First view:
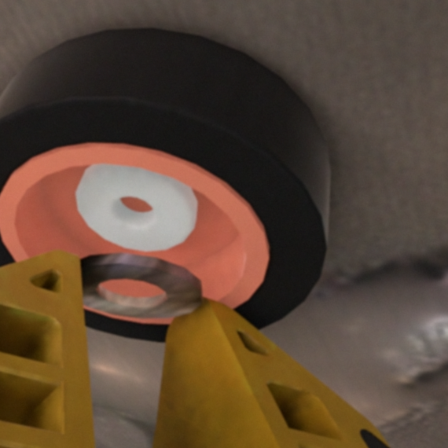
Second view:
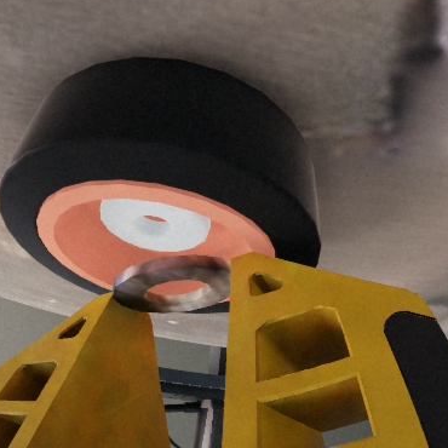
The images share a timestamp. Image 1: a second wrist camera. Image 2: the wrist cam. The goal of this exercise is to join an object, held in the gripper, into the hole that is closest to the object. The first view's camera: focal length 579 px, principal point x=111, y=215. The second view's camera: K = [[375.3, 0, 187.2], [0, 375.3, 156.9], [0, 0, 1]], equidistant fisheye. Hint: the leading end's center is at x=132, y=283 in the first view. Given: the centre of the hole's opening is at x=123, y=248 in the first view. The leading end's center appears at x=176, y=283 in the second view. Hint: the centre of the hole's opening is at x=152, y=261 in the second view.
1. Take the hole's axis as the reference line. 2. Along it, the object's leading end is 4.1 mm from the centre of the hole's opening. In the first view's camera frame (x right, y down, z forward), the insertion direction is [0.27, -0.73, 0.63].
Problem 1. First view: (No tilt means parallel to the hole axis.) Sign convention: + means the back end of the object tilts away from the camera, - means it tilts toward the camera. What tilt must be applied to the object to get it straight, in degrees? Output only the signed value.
-10

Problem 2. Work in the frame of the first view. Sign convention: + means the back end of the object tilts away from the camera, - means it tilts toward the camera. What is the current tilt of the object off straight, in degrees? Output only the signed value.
+10

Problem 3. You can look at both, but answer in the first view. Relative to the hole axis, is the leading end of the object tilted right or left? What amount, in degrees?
Left, 9°

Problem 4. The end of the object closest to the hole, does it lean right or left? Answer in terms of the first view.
It leans left.

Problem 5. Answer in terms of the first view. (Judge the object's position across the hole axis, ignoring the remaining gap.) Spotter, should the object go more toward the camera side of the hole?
Yes

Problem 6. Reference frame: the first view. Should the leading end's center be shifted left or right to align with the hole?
Left

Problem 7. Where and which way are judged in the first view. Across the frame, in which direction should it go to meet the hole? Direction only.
left
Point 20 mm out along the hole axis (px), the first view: x=93, y=340
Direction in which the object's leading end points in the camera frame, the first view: [0.13, -0.86, 0.49]
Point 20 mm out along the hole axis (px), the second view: x=135, y=354
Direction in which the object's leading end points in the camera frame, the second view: [-0.12, -0.75, 0.65]
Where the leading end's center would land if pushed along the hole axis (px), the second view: x=179, y=265
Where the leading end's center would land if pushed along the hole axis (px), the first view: x=137, y=266
